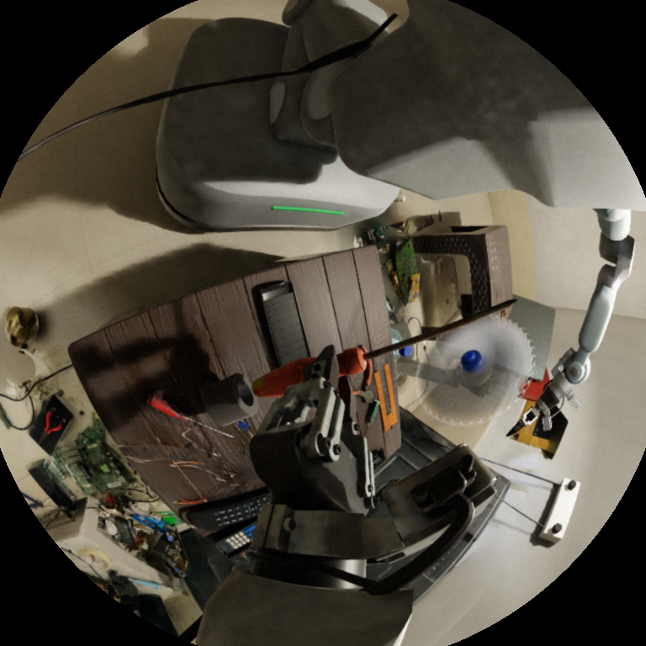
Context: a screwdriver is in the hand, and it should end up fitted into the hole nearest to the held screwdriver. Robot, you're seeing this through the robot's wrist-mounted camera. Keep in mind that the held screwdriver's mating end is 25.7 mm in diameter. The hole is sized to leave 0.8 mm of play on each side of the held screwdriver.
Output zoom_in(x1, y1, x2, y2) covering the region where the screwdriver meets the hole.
zoom_in(200, 310, 300, 410)
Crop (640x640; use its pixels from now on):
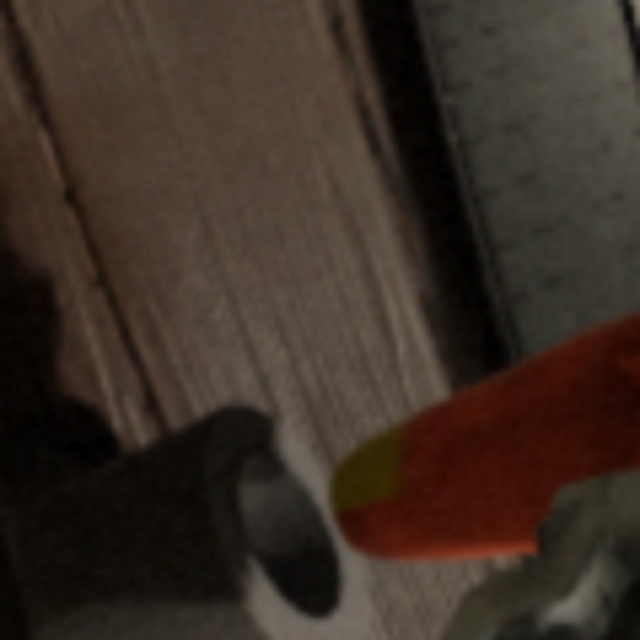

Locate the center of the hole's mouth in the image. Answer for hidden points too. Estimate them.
(291, 536)

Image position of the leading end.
(350, 509)

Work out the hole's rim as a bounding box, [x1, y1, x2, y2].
[238, 455, 341, 619]

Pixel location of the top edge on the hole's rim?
(255, 455)

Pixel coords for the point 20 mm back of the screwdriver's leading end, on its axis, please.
(455, 480)

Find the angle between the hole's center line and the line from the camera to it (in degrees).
63

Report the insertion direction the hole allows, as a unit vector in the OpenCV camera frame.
[-0.90, 0.44, 0.06]

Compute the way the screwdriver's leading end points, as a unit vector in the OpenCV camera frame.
[-0.90, 0.34, 0.27]

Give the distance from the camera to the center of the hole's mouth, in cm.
24.5 cm

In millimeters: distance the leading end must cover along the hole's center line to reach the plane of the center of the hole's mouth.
12.1 mm

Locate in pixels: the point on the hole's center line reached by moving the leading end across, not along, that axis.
(355, 508)

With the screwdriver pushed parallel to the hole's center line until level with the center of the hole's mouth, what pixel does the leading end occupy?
(287, 537)

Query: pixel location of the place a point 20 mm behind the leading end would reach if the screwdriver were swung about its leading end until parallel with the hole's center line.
(460, 459)

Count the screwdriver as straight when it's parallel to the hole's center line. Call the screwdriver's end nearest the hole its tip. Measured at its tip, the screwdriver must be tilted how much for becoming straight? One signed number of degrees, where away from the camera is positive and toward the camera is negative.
-12°

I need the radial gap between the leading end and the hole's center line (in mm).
1.7
